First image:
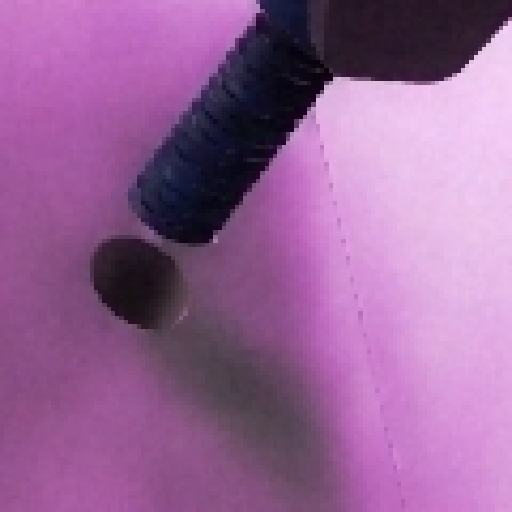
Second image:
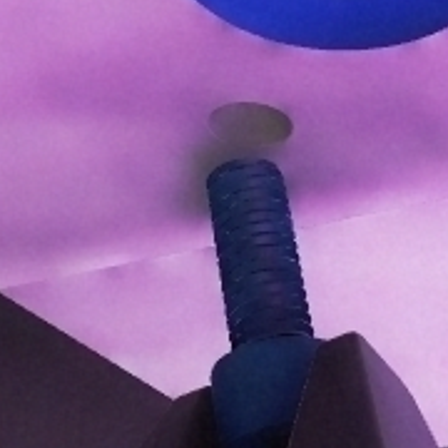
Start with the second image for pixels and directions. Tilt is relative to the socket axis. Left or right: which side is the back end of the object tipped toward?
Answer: Right
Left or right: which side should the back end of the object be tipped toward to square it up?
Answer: Left
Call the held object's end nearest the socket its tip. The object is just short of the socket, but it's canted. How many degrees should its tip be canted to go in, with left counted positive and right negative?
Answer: -13°
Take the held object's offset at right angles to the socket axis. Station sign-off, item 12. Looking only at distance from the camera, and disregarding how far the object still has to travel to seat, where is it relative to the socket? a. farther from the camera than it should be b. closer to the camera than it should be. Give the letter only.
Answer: b
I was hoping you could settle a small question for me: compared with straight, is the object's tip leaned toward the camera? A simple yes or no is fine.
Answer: No
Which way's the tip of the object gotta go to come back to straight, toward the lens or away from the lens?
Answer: Toward
